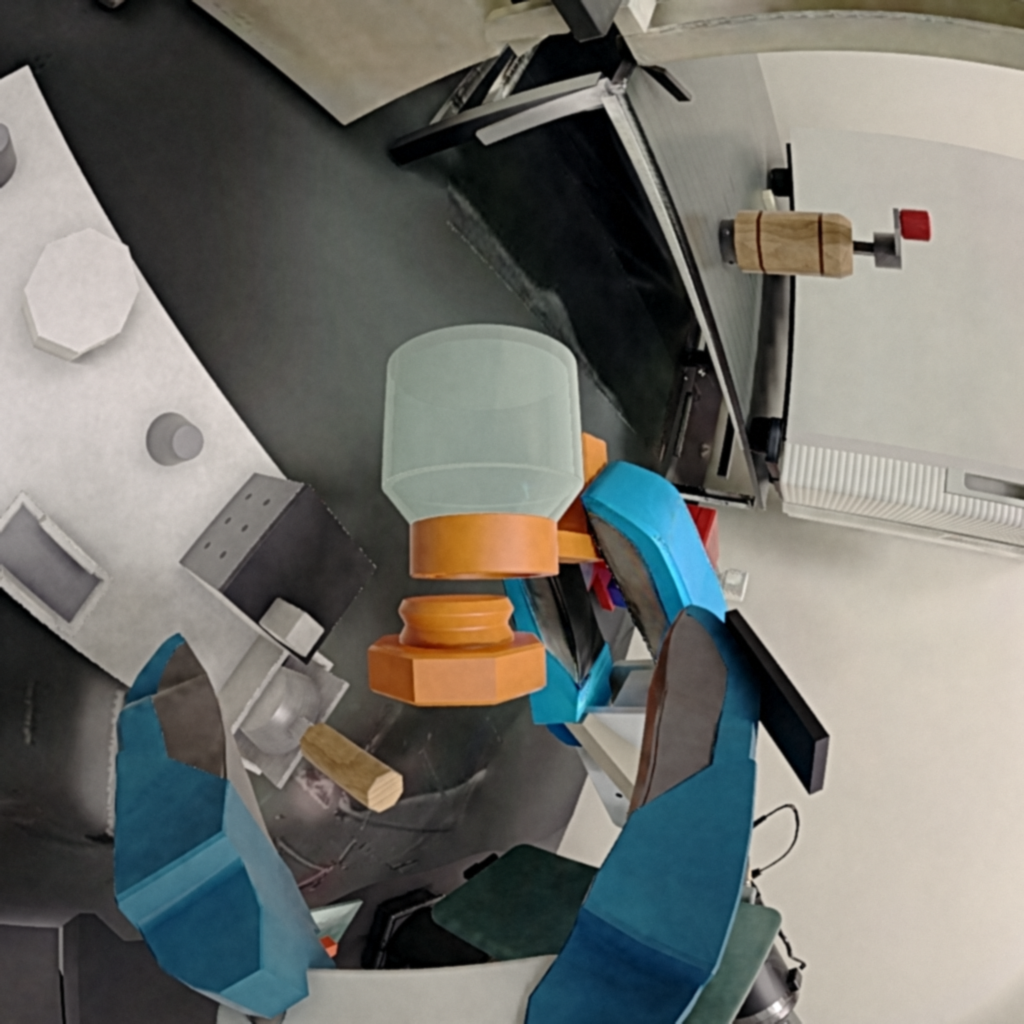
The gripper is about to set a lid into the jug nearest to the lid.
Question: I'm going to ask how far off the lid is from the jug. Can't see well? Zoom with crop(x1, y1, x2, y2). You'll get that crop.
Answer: crop(310, 430, 640, 760)
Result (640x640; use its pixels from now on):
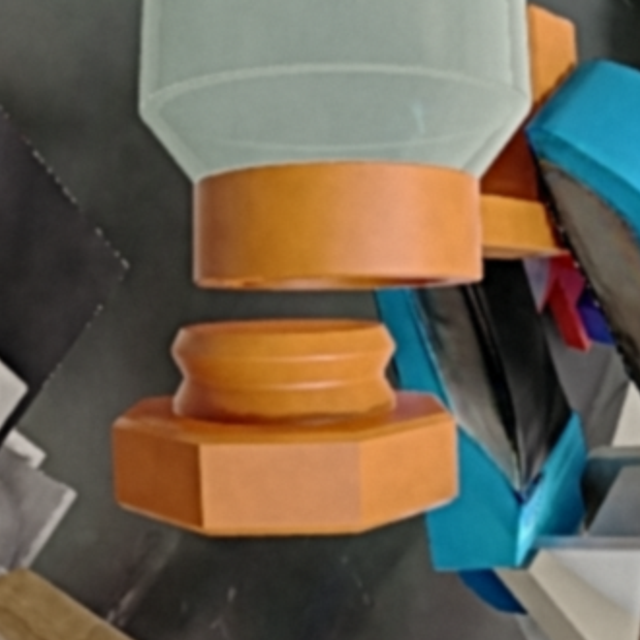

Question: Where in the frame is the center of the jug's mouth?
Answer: [338, 283]

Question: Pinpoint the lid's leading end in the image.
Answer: [282, 326]

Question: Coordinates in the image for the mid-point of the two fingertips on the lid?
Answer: [283, 463]

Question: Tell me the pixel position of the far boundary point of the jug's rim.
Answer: [335, 288]

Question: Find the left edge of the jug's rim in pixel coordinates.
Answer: [225, 284]

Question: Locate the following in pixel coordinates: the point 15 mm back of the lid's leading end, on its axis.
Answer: [285, 435]

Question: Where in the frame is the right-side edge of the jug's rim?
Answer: [450, 281]

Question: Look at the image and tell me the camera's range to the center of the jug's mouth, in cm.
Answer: 14.0 cm

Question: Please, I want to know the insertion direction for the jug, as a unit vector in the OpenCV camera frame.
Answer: [-0.02, -0.99, 0.17]

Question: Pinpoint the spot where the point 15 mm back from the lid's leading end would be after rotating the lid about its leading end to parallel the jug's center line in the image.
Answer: [284, 437]

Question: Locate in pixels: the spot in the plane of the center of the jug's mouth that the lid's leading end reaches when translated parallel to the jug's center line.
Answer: [281, 282]

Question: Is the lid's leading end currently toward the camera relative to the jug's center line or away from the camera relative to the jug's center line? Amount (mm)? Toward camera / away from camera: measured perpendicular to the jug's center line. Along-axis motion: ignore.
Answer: Hard to tell from this view: somewhere between 18.0 mm toward and 4.0 mm away. I'd look again from closer, or from another side.

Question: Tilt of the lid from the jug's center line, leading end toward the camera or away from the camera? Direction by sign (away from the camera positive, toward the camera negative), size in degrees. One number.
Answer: -4

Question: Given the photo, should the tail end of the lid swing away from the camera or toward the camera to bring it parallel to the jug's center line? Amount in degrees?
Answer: 4 degrees toward
